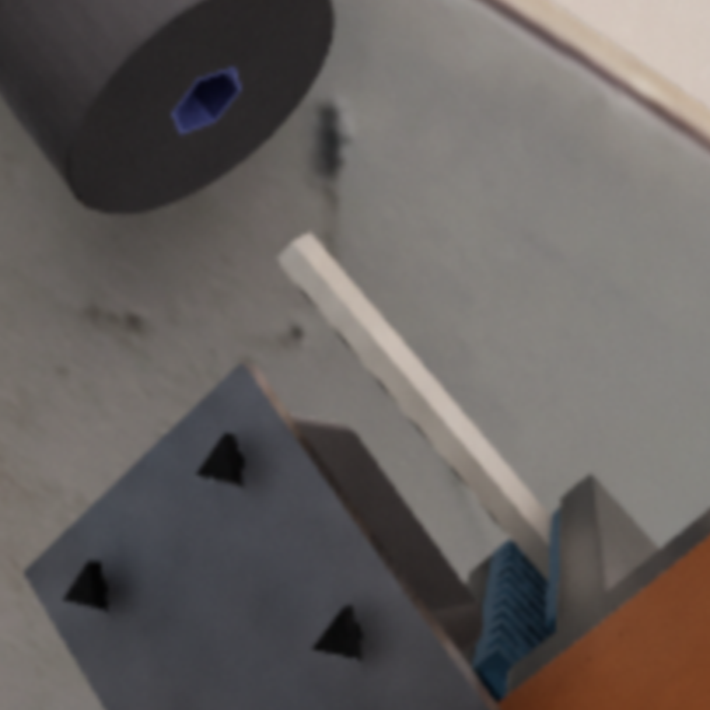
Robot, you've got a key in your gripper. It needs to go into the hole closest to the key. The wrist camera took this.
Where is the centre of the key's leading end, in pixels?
(293, 247)

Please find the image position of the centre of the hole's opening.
(207, 101)

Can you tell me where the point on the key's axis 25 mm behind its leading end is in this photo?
(403, 375)

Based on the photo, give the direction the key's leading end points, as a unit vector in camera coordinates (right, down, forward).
[-0.65, -0.76, 0.06]

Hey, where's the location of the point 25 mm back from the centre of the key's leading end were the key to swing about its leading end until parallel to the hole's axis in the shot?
(398, 373)

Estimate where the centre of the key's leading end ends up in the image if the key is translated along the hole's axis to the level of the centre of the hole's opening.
(192, 127)

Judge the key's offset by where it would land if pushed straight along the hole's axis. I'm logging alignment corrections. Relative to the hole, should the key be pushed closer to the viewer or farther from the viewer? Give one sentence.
It should be pushed closer to the viewer.

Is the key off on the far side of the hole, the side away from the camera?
Yes

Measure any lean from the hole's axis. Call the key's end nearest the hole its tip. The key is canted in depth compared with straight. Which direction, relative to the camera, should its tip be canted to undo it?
Away from the camera

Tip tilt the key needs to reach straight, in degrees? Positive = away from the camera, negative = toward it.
+9°
